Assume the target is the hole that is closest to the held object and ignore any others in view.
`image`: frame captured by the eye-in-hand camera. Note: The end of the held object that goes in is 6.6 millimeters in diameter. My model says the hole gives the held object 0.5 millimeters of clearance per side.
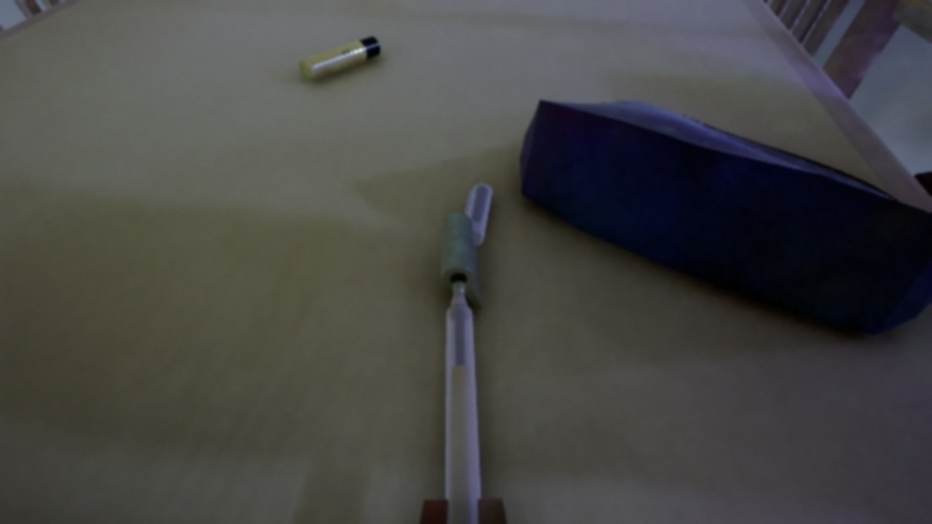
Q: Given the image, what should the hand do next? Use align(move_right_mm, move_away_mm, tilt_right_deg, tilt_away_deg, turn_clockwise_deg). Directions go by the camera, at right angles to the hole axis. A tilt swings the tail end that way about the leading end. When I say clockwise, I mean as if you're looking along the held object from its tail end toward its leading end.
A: align(0.0, -1.8, 0, 3, 0)

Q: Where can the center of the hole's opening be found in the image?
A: (458, 279)

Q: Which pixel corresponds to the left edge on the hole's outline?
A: (449, 279)

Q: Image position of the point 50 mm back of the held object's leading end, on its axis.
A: (460, 384)

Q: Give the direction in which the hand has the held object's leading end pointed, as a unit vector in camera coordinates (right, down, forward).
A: [-0.03, -0.66, 0.75]

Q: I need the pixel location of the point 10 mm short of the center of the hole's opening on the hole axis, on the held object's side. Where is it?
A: (458, 296)

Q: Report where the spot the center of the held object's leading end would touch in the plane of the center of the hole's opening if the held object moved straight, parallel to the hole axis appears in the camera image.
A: (458, 282)

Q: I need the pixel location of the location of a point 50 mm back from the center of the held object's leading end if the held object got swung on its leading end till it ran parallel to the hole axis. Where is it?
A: (460, 389)
